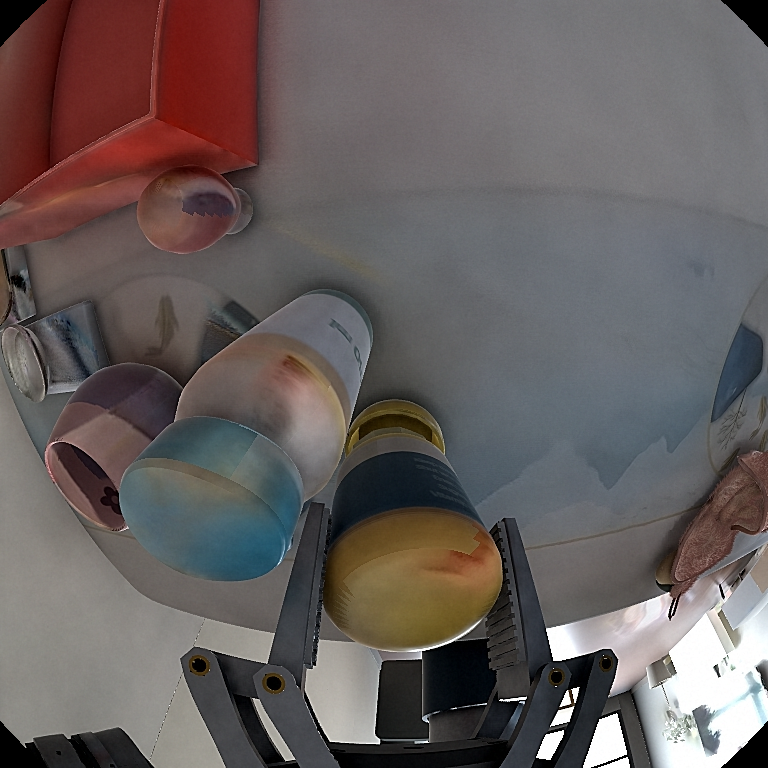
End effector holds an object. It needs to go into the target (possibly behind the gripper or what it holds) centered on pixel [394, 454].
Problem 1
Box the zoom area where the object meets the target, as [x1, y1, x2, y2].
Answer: [250, 350, 610, 710]
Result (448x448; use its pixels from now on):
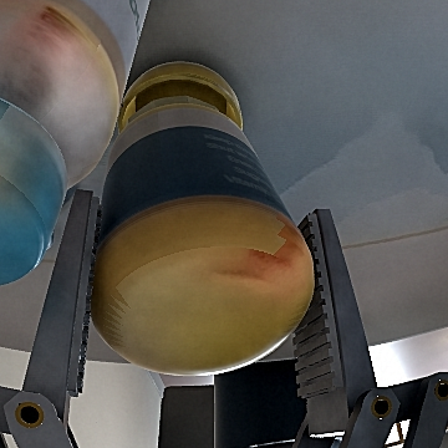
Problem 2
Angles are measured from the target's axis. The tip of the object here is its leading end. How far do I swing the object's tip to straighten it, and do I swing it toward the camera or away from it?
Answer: 13°, toward the camera
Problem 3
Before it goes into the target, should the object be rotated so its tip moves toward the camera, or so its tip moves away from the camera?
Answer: It should be rotated so its tip moves toward the camera.
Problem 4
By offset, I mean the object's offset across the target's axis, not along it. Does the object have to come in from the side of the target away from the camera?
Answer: Yes
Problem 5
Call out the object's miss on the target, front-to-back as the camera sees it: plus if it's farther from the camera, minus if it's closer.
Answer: +2 mm
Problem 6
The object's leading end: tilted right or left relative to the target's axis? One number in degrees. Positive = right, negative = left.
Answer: -6
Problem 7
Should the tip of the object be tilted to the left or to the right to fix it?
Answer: The tip should be tilted to the right.
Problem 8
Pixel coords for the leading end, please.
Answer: (176, 149)
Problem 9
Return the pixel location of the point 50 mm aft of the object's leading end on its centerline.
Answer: (186, 208)
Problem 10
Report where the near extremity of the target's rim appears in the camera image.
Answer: (182, 79)
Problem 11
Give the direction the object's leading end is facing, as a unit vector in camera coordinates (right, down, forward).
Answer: [-0.05, -0.20, 0.98]
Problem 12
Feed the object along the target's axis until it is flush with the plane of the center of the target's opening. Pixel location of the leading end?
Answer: (177, 133)
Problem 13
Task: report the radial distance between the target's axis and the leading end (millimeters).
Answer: 3 mm
